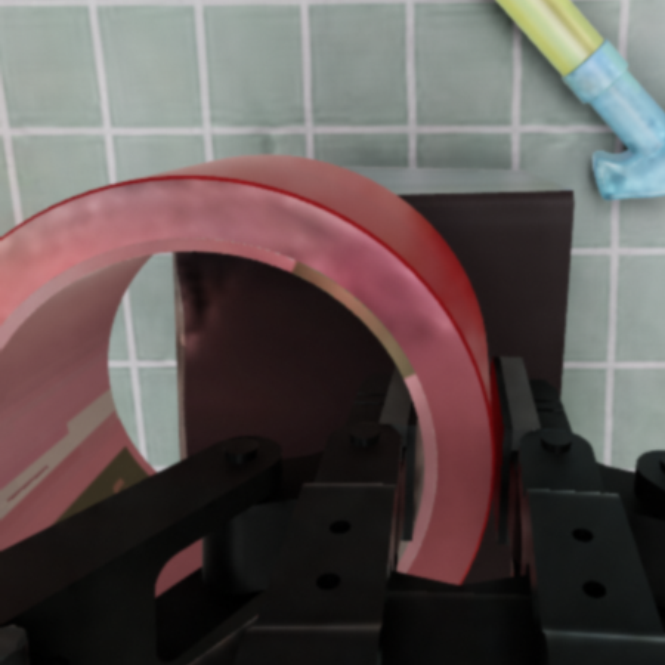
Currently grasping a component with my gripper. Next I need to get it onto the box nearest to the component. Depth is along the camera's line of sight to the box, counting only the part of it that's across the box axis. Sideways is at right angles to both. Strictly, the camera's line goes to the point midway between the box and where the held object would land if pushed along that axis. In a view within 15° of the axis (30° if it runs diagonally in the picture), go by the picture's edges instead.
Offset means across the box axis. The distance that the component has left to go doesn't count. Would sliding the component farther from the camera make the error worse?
No
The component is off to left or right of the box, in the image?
Left
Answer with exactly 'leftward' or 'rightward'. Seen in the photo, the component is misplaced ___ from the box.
leftward
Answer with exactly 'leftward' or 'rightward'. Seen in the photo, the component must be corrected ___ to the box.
rightward
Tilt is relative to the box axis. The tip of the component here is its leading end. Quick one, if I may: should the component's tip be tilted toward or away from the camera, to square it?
Toward
